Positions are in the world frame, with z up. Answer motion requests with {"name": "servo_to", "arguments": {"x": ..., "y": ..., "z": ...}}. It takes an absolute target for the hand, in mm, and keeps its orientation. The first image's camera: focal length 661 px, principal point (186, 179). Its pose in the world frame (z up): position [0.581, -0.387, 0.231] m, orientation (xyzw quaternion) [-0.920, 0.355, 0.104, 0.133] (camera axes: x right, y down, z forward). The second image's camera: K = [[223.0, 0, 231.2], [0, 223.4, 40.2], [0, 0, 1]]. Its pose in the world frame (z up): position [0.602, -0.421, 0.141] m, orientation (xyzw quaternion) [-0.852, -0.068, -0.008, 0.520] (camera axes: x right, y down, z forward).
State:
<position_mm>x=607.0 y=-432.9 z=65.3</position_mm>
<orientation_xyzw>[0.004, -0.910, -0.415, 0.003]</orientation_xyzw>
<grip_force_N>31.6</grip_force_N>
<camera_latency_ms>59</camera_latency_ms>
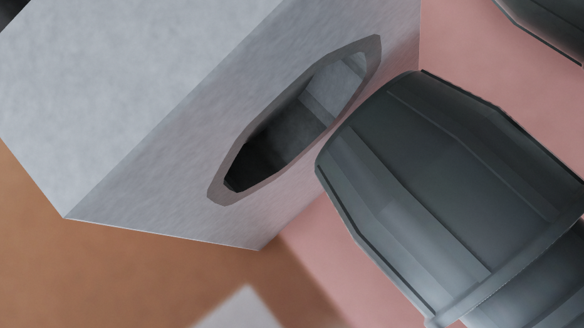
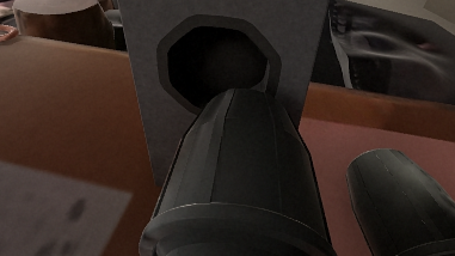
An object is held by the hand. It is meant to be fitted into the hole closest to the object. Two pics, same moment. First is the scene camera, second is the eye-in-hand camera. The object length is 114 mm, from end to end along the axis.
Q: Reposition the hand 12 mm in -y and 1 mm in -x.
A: {"name": "servo_to", "arguments": {"x": 606.0, "y": -444.9, "z": 65.3}}

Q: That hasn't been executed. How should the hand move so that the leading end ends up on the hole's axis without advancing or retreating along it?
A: {"name": "servo_to", "arguments": {"x": 593.2, "y": -432.9, "z": 82.1}}
